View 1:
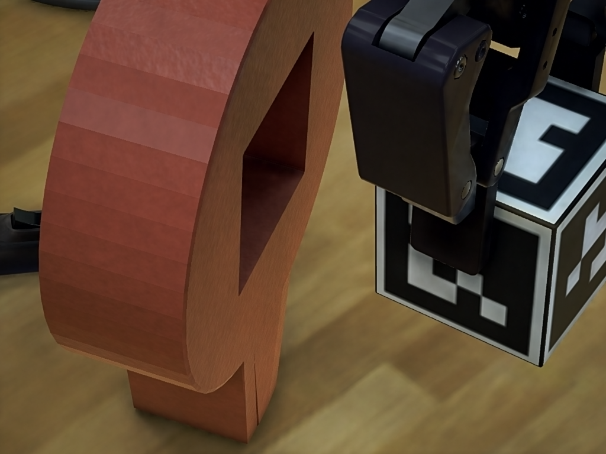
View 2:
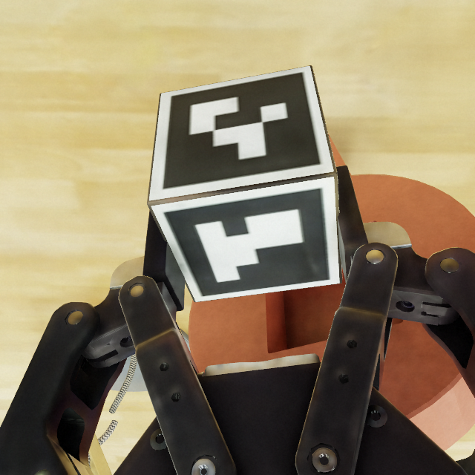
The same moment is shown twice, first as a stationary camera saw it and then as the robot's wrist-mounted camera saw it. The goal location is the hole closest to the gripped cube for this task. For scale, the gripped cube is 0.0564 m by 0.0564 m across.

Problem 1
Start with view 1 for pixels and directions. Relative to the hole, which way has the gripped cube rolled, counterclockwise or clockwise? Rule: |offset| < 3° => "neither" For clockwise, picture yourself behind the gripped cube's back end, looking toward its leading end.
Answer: neither
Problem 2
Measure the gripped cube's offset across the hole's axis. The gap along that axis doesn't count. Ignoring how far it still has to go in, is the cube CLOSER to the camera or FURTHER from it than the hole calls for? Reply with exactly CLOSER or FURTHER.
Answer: FURTHER
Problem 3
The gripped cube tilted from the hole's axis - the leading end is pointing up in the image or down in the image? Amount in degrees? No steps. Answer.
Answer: Up, 7°
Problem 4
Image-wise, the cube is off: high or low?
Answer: High
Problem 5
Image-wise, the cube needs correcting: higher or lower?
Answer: Lower
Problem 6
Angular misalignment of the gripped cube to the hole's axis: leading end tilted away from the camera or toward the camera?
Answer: Away
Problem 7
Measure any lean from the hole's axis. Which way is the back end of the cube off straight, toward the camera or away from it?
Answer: Toward the camera, by 13°.
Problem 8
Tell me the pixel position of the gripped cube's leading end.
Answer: [424, 169]
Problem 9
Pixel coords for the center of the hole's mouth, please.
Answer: [276, 164]
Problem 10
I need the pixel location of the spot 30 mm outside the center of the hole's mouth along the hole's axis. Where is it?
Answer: [371, 191]
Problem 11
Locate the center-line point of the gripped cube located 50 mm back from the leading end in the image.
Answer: [575, 232]
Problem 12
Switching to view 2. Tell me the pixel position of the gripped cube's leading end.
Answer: [262, 236]
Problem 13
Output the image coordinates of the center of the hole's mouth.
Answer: [324, 283]
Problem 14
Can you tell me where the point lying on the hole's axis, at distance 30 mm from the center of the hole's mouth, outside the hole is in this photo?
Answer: [302, 242]
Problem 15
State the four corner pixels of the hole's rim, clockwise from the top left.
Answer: [263, 253], [376, 220], [403, 322], [267, 354]
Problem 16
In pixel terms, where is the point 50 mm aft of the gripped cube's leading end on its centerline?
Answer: [240, 142]
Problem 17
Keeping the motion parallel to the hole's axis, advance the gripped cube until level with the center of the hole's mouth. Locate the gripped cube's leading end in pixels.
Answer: [297, 293]
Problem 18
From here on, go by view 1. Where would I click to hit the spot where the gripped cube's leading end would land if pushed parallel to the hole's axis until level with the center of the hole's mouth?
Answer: [291, 132]
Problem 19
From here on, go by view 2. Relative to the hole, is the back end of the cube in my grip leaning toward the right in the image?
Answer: Yes
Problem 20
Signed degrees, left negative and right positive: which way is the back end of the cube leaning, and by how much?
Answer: +12°
